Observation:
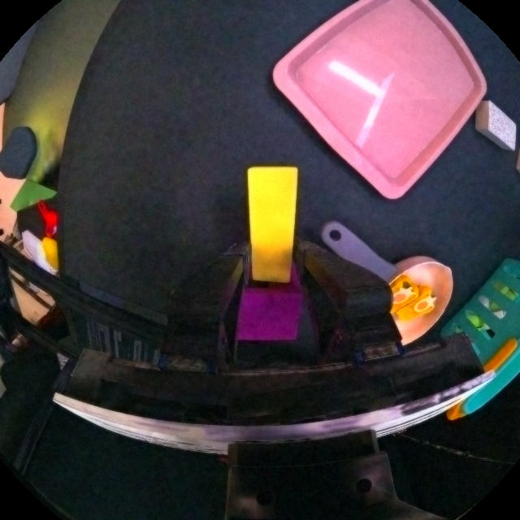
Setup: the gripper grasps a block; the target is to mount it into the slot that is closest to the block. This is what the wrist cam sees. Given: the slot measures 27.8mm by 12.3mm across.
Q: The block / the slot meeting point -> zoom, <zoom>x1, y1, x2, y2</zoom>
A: <zoom>180, 120, 360, 300</zoom>
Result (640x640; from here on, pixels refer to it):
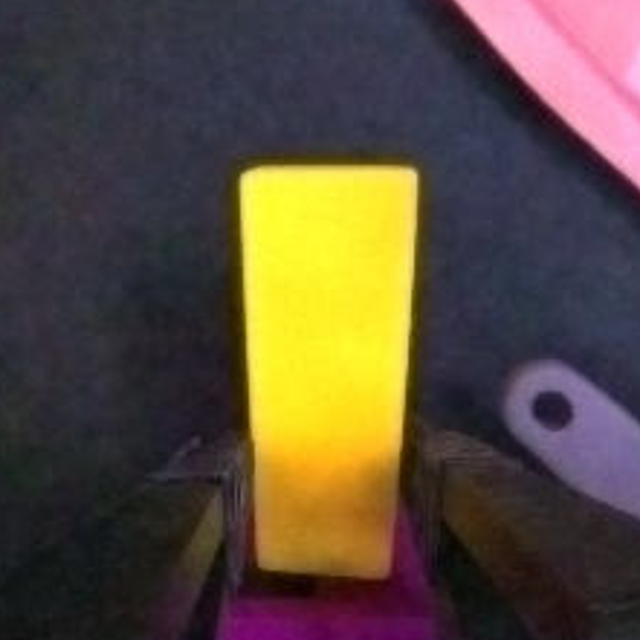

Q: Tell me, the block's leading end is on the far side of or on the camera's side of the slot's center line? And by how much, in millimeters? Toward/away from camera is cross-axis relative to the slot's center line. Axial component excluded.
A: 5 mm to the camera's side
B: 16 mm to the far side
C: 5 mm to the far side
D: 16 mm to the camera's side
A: C

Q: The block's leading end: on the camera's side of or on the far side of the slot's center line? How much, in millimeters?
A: Far side, 5 mm

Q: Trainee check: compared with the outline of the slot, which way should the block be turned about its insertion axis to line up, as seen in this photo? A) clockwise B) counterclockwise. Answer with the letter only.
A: B

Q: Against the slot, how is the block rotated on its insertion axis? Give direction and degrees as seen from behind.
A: Clockwise 9°

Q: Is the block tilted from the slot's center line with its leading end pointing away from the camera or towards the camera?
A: Away

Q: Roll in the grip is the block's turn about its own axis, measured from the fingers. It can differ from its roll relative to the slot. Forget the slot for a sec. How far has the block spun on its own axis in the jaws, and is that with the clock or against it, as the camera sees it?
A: 10 degrees with the clock

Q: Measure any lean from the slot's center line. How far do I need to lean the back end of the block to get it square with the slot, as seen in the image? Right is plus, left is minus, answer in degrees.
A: 2°

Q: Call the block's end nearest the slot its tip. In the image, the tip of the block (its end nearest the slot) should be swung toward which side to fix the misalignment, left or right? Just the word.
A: left

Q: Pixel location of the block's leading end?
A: x=325, y=561

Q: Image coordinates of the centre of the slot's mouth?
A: x=247, y=579

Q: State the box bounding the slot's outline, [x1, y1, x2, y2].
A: [172, 562, 320, 597]

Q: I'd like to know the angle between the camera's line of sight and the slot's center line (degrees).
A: 58 deg

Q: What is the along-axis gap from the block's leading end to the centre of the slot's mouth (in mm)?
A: 2 mm

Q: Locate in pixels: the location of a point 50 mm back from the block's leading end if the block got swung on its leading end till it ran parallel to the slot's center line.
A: x=334, y=310

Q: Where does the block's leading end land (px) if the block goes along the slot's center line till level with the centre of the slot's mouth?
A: x=325, y=568

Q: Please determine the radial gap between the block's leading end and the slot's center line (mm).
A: 16 mm
